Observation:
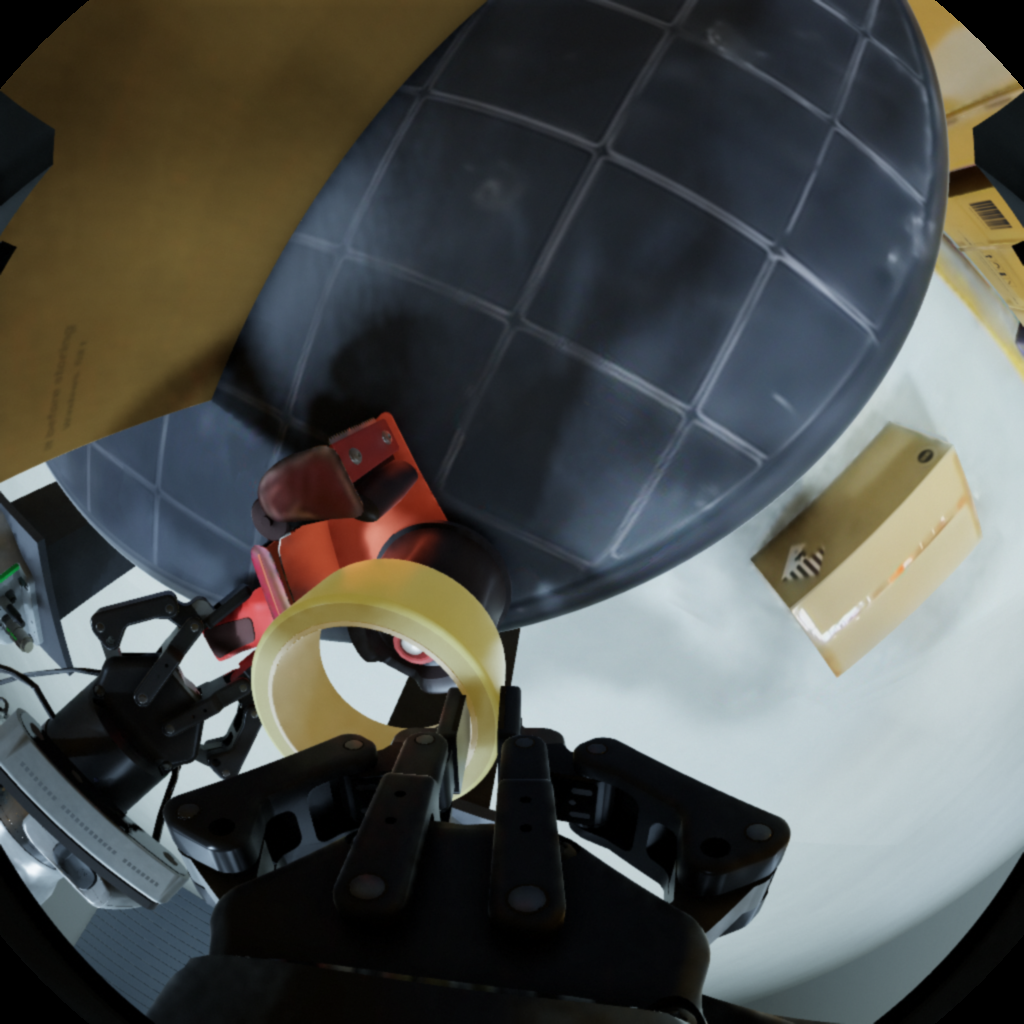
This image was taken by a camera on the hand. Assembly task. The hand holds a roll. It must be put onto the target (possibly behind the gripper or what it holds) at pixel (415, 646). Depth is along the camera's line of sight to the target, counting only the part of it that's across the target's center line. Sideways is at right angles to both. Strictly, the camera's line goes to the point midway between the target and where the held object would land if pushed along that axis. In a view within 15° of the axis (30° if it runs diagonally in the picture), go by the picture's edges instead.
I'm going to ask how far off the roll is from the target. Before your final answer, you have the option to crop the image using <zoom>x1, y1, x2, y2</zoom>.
<zoom>230, 530, 530, 830</zoom>
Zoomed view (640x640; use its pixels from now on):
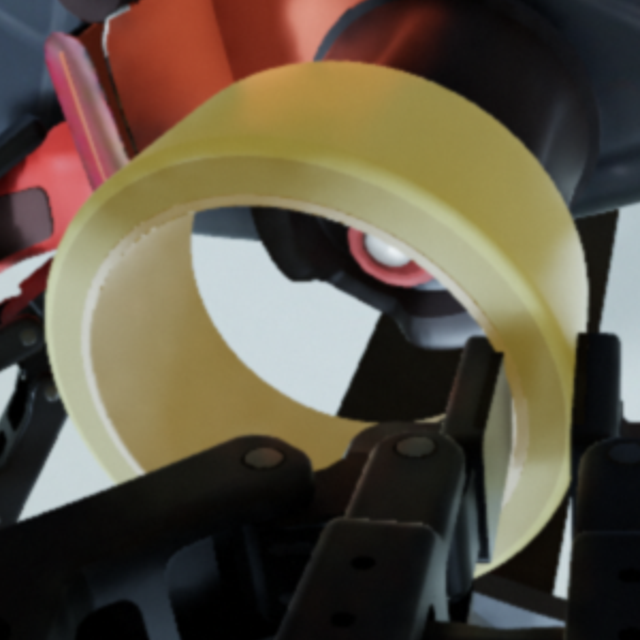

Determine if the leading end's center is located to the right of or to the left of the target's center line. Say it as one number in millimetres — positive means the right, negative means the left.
-4

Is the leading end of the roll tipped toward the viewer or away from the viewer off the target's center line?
away

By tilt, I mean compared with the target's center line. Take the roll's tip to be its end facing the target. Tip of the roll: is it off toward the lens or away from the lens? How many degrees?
Away from the lens, 13.3°

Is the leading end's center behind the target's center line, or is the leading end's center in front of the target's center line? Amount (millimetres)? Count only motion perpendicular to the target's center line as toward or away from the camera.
behind, 2 mm

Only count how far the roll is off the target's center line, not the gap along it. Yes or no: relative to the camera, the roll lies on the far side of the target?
Yes

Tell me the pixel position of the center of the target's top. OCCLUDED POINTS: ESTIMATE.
[394, 249]

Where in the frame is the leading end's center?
[356, 279]

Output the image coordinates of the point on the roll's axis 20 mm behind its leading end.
[333, 326]

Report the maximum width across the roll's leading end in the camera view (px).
453 px

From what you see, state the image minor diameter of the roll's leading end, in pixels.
380 px

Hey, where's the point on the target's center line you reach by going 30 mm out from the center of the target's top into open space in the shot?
[352, 339]

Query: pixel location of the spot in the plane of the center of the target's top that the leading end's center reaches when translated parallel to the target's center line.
[373, 247]

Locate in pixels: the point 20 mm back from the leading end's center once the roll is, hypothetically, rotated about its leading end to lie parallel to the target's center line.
[325, 341]

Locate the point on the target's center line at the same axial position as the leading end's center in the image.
[379, 281]
